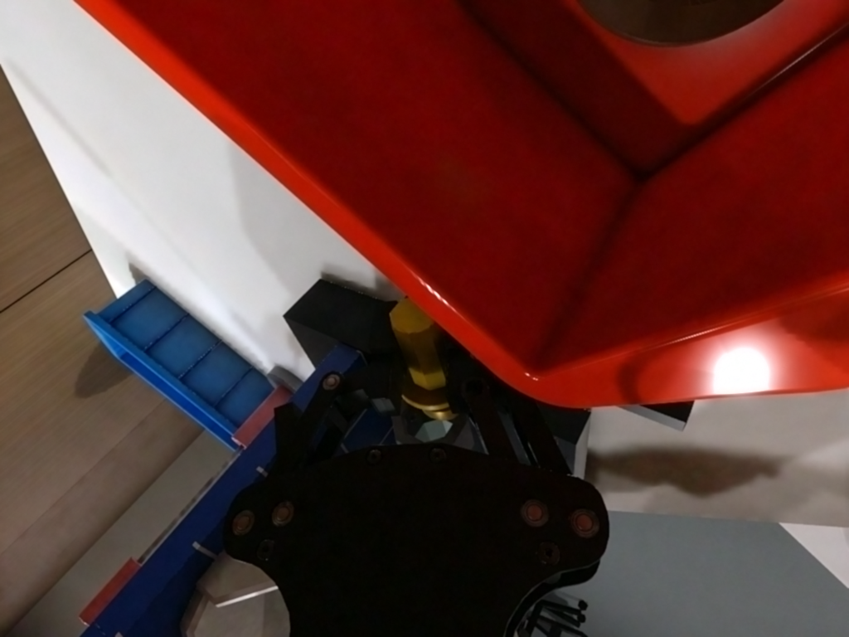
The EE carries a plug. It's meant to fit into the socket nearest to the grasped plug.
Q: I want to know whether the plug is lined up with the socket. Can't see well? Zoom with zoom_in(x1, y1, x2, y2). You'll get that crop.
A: zoom_in(320, 250, 530, 460)
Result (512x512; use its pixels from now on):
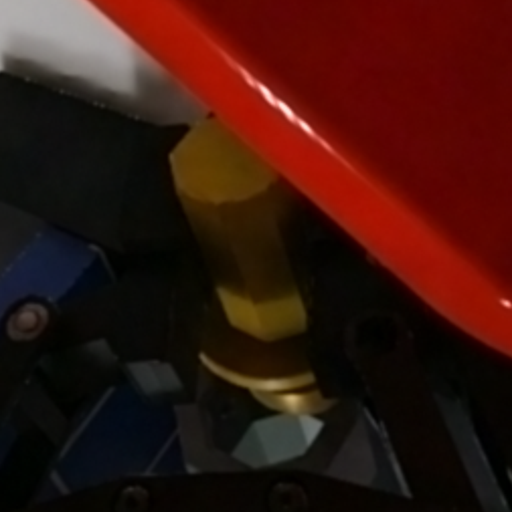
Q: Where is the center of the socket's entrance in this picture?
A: (265, 406)
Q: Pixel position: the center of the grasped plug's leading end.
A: (306, 373)
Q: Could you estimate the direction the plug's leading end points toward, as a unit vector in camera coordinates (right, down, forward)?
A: [0.21, 0.65, 0.73]
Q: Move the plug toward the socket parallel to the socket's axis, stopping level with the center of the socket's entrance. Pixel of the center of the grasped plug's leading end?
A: (312, 395)
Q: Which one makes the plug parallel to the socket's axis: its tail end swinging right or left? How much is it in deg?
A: 1 deg right
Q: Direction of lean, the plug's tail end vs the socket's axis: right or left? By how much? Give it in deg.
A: 1 deg left
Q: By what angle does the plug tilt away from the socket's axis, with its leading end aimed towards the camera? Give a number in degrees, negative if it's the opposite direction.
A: -1
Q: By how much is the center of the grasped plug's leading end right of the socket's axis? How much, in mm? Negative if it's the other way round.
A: +8
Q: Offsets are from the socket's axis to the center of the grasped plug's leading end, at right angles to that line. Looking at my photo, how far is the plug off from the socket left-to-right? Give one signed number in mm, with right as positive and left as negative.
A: +8 mm
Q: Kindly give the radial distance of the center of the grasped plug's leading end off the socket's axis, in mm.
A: 8
